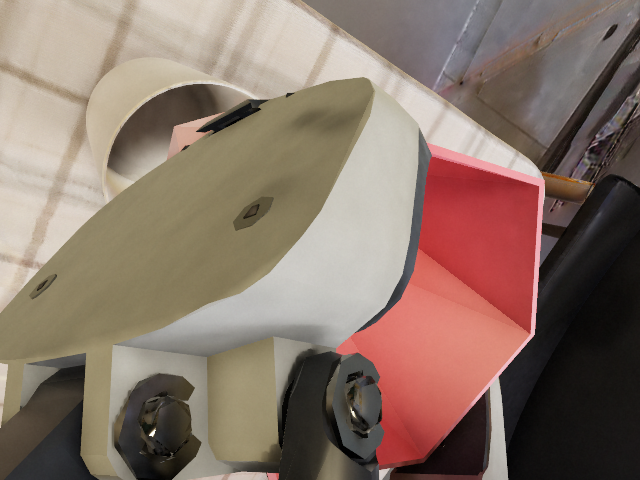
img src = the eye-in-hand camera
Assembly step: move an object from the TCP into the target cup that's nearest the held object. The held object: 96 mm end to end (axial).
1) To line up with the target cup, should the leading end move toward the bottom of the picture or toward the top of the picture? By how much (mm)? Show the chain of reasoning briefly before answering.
Leading end at x=235, y=183, target cup at x=206, y=179
Gap along the axis ≈ 25.7 mm
Pushed straight in, it lands at x=212, y=161
Its miss has a component of 16.1 px toward the top of the picture
Scale that way ≈ 2.51 px/mm
Offset = 16.1 / 2.51 = 6.4 mm
Answer: down, 6.4 mm

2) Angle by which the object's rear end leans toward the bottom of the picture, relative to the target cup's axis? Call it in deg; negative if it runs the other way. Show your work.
Leading end at x=235, y=183
50 mm back along its center line: x=299, y=237
If it were straight, that would be at x=301, y=247
The difference has a component of 10.1 px toward the top of the picture
At about 3.44 px/mm, that's 10.1 / 3.44 = 2.9 mm
Its rear end leans asin(2.9 / 50) = 3° that way, so its leading end points toward the bottom of the picture
Answer: -3

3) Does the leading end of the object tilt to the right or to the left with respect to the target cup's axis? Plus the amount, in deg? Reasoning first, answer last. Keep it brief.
Leading end at x=235, y=183
50 mm back along its center line: x=299, y=237
If it were straight, that would be at x=301, y=247
The difference has a component of 1.4 px to the left
At about 3.61 px/mm, that's 1.4 / 3.61 = 0.4 mm
Its rear end leans asin(0.4 / 50) = 0° that way
Answer: 0 degrees

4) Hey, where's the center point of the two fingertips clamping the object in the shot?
x=380, y=221

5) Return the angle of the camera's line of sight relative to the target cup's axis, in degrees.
25 degrees

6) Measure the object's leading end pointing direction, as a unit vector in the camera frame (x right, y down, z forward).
[-0.46, -0.36, 0.81]

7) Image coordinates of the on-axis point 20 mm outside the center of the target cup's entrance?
x=222, y=197

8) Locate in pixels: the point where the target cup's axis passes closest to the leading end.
x=228, y=203
